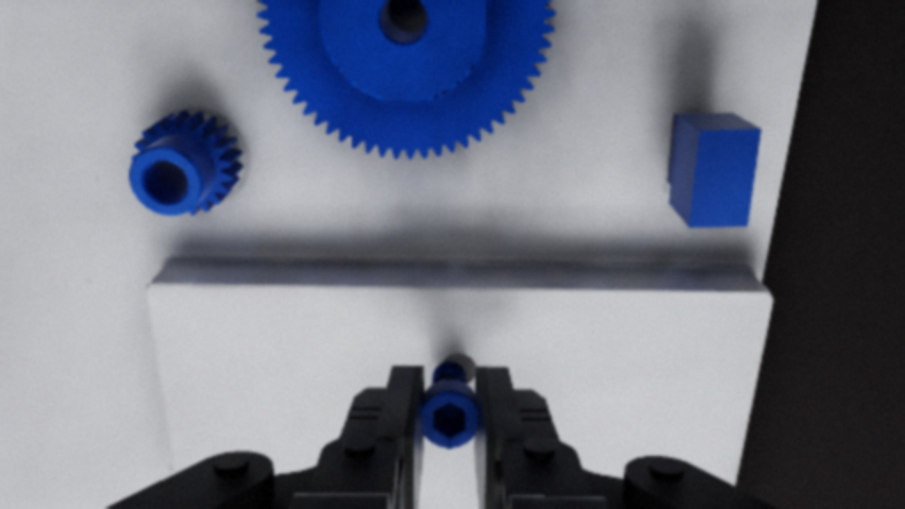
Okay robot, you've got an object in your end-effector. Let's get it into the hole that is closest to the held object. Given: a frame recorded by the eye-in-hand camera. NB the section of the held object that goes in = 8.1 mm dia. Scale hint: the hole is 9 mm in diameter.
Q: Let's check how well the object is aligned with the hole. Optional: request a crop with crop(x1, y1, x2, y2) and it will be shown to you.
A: crop(350, 320, 530, 500)
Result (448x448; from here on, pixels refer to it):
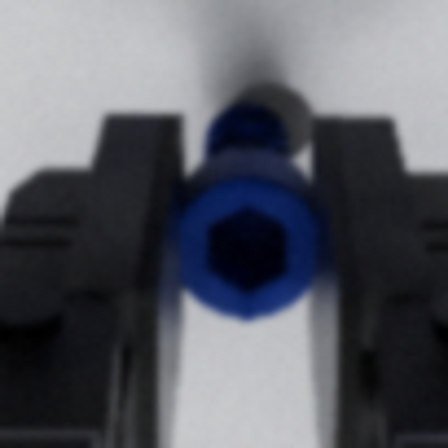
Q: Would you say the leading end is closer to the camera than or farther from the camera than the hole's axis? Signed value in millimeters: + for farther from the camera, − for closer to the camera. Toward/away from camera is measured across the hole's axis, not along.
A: 0
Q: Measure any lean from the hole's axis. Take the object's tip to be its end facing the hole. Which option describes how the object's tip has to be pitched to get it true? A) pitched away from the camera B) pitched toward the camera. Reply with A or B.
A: B
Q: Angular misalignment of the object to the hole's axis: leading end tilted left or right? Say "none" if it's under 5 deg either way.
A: none
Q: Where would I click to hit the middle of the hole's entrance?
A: [269, 124]
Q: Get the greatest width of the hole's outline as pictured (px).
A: 89 px
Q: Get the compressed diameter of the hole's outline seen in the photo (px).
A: 77 px
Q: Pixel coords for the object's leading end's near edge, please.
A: [245, 100]
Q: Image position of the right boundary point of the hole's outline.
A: [315, 123]
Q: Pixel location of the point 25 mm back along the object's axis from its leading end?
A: [247, 235]
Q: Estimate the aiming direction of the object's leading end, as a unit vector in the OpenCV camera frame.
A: [-0.01, -0.16, 0.99]
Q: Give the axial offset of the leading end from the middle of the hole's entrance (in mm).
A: 3 mm
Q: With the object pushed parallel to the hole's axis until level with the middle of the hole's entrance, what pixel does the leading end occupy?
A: [246, 124]
